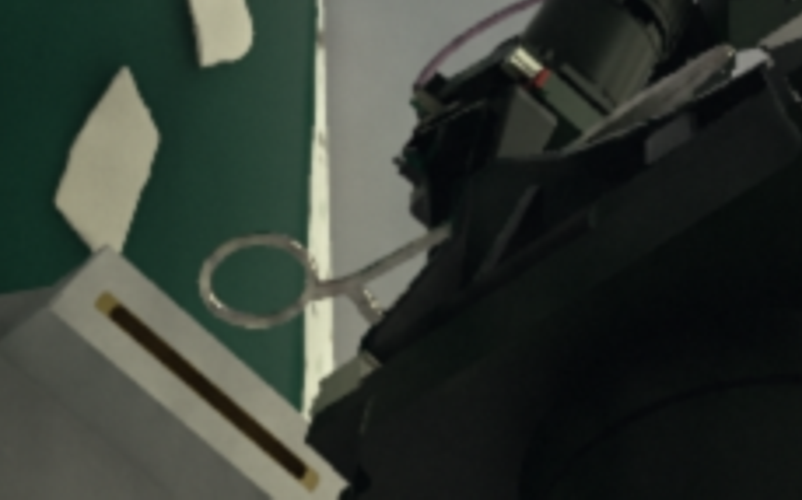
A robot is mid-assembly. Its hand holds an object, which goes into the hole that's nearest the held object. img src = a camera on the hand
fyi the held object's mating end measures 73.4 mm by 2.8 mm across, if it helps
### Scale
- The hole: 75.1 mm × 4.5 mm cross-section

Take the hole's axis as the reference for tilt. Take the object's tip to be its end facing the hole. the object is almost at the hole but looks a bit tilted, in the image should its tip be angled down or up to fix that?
its tip should be angled up.
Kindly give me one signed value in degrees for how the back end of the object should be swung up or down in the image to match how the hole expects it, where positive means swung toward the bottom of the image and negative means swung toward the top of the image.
+9°
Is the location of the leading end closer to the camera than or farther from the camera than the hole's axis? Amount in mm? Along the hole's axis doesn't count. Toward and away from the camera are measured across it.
closer, 6.1 mm
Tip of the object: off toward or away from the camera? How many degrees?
Toward, 26°
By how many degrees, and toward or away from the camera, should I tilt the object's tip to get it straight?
26 degrees, away from the camera.
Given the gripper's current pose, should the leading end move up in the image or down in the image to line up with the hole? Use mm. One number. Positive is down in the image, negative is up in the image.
-3.9
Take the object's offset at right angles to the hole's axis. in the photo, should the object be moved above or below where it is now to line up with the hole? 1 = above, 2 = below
1
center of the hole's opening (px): (211, 394)
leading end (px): (278, 378)
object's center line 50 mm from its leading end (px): (435, 262)
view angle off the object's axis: 58 degrees
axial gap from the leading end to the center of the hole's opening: 43.6 mm
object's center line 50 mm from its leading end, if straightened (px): (398, 320)
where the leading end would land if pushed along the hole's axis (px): (195, 418)
